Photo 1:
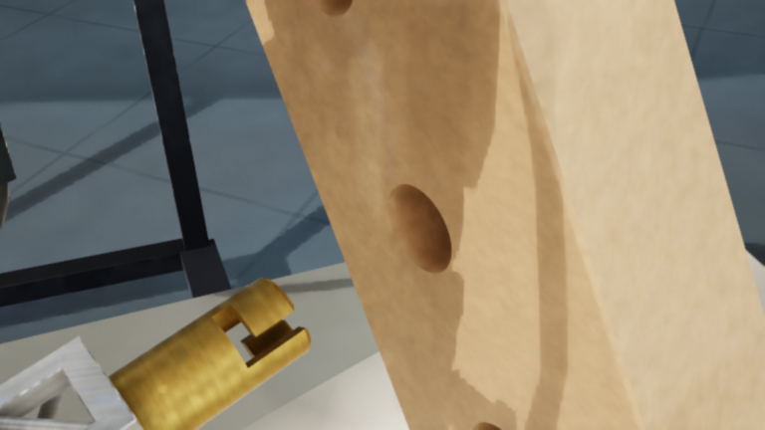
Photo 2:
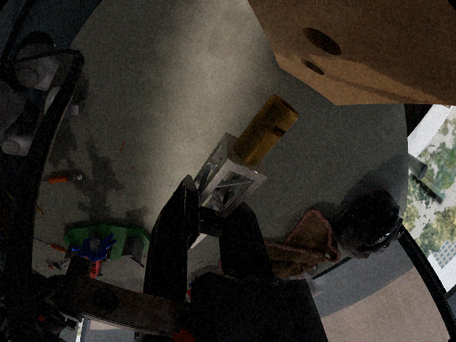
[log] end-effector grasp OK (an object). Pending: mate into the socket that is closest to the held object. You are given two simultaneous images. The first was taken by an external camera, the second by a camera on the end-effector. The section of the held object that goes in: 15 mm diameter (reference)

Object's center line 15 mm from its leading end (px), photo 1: (213, 362)
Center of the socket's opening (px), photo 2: (321, 41)
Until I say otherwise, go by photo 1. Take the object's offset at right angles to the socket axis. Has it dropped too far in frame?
Yes
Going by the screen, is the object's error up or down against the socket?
The error is down on the screen.
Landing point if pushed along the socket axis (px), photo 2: (324, 45)
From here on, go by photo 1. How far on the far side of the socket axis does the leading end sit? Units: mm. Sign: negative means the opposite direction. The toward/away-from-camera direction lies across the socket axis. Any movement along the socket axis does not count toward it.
-1.0
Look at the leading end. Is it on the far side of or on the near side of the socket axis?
Near side
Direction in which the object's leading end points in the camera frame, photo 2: [0.52, -0.64, -0.57]
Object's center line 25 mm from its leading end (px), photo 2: (252, 146)
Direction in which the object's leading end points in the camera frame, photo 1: [0.78, -0.51, 0.37]
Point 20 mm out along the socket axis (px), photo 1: (333, 273)
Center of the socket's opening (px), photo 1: (418, 229)
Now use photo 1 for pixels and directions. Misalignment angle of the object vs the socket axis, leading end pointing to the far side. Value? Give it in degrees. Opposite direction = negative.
-8
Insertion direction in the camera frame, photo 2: [0.48, -0.76, -0.45]
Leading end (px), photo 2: (286, 104)
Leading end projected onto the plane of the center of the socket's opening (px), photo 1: (426, 238)
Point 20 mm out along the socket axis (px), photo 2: (298, 79)
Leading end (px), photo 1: (287, 312)
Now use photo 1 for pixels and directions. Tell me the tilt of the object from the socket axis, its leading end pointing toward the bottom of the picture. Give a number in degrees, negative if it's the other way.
-6
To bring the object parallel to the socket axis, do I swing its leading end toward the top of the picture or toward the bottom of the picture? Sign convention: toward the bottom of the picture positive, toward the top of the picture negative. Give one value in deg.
6
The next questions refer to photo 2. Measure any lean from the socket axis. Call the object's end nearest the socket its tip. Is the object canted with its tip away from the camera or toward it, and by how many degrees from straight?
Tip toward the camera, 8°
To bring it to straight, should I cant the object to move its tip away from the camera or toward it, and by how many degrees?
Tip away from the camera, 8°
